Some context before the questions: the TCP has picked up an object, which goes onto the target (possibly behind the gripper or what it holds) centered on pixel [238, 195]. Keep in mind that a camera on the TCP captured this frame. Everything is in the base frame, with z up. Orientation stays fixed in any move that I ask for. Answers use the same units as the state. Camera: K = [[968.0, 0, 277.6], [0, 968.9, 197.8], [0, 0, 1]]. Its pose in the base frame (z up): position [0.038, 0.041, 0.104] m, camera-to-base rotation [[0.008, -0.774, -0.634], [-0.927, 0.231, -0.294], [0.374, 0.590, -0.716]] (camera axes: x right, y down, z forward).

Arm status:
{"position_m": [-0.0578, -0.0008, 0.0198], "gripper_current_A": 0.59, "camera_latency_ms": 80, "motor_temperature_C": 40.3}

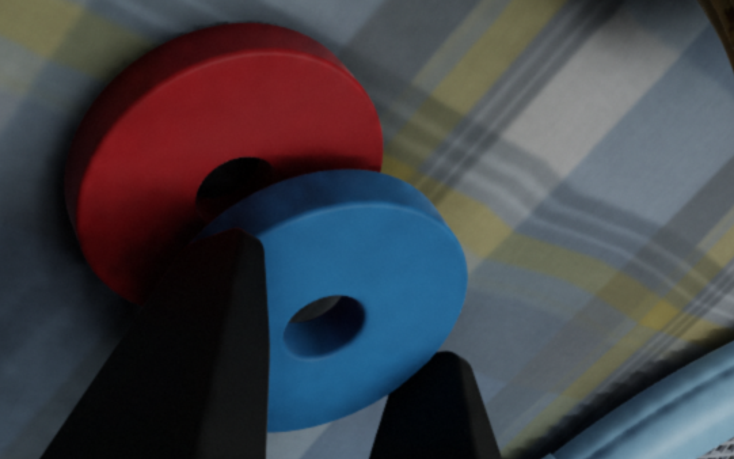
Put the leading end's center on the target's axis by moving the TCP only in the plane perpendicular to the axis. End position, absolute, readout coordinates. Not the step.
[-0.0415, 0.0074, 0.0198]
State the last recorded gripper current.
0.59 A
